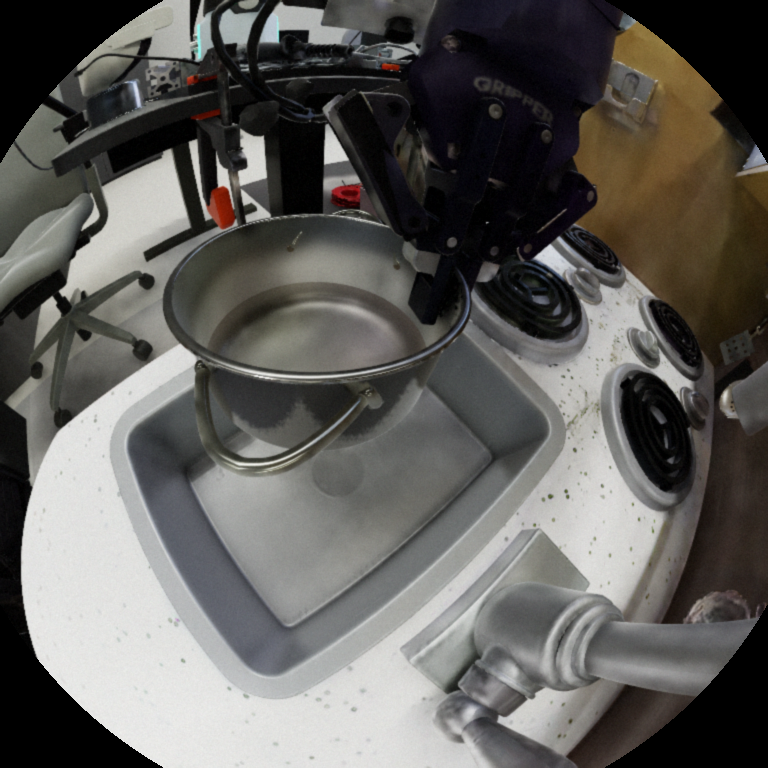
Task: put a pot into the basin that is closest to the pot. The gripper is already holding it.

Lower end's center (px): [316, 362]
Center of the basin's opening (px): [339, 439]
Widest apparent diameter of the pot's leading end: 184 px
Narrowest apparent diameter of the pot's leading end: 139 px
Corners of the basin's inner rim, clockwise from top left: [120, 433], [398, 276], [557, 425], [260, 686]
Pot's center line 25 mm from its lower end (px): [316, 327]
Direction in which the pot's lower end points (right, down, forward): [-0.16, 0.64, 0.75]
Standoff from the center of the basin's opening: 11.9 mm
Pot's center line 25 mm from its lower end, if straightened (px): [313, 333]
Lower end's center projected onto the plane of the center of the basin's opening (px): [317, 373]
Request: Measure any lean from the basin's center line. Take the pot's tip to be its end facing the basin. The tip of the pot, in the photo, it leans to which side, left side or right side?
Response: left
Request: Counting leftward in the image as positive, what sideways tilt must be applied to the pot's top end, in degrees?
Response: 3.3°
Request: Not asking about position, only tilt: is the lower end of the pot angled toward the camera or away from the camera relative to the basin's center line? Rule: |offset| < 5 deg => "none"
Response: Toward
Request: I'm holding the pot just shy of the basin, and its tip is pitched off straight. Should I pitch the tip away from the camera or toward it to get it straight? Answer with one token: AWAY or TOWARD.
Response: AWAY
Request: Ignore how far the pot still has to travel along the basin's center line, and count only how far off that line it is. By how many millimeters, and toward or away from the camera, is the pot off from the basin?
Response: 41.2 mm away from the camera.
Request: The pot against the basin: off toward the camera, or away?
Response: away
